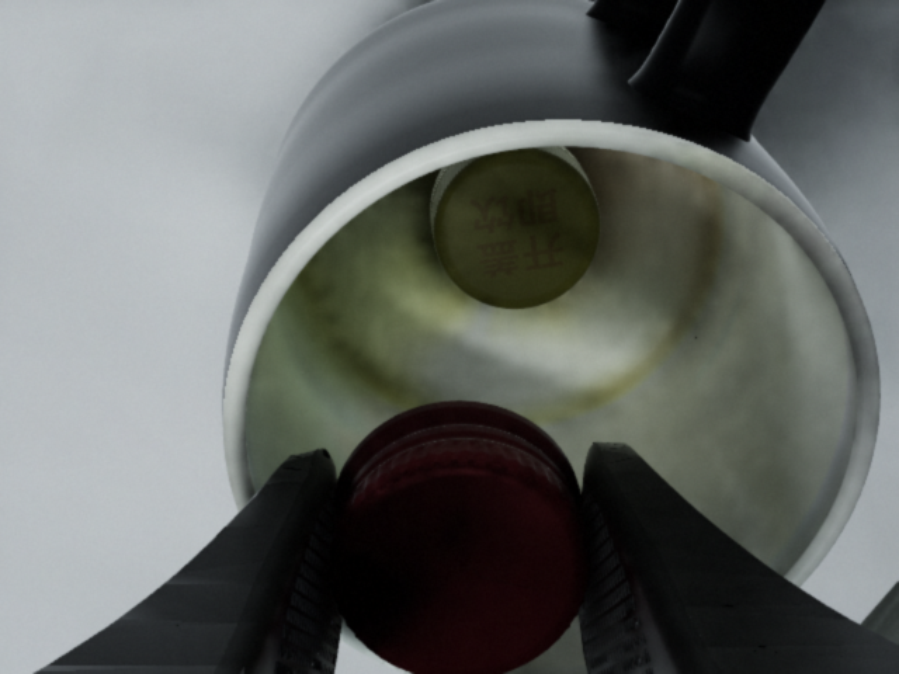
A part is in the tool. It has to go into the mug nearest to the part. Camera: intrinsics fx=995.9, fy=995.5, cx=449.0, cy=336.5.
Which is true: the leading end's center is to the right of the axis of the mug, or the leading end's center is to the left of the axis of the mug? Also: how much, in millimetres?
12.5 mm left

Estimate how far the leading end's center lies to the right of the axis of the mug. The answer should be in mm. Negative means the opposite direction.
-12.5

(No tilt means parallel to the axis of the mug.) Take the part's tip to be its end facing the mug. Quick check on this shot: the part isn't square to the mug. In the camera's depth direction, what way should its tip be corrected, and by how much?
Toward the camera, 5°

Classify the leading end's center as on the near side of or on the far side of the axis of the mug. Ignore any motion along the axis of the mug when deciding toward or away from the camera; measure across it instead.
Far side

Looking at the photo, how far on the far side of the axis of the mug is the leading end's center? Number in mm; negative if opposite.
5.3

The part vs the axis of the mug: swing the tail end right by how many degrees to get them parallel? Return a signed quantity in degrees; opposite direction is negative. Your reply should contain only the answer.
-1

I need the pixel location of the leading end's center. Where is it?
(457, 515)

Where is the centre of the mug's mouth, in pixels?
(552, 450)

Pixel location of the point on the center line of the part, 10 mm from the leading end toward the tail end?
(459, 560)

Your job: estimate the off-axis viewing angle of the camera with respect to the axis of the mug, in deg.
32

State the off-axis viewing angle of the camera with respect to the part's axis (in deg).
30

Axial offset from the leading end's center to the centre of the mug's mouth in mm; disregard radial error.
3.8 mm

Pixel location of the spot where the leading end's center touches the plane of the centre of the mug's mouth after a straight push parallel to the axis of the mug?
(456, 498)
